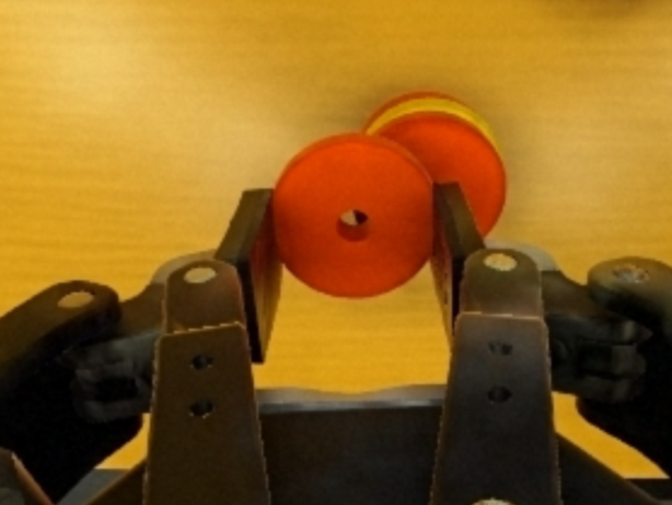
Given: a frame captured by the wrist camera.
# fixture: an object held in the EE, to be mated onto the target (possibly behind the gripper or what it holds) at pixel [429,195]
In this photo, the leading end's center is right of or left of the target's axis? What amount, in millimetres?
Left, 18 mm

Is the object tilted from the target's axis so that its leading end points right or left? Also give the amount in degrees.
0 deg

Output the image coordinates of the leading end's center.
(354, 210)

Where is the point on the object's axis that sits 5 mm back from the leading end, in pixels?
(354, 218)

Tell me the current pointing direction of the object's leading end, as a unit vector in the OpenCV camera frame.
[0.00, -0.42, 0.91]

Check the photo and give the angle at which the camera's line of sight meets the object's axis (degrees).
24 deg

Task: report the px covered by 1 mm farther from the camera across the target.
3.8

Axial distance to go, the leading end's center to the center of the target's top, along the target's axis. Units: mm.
8 mm

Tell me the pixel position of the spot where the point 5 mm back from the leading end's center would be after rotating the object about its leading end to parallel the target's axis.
(354, 219)

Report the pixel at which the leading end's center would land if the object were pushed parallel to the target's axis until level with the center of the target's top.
(354, 196)

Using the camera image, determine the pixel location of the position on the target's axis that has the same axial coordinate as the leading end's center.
(432, 209)
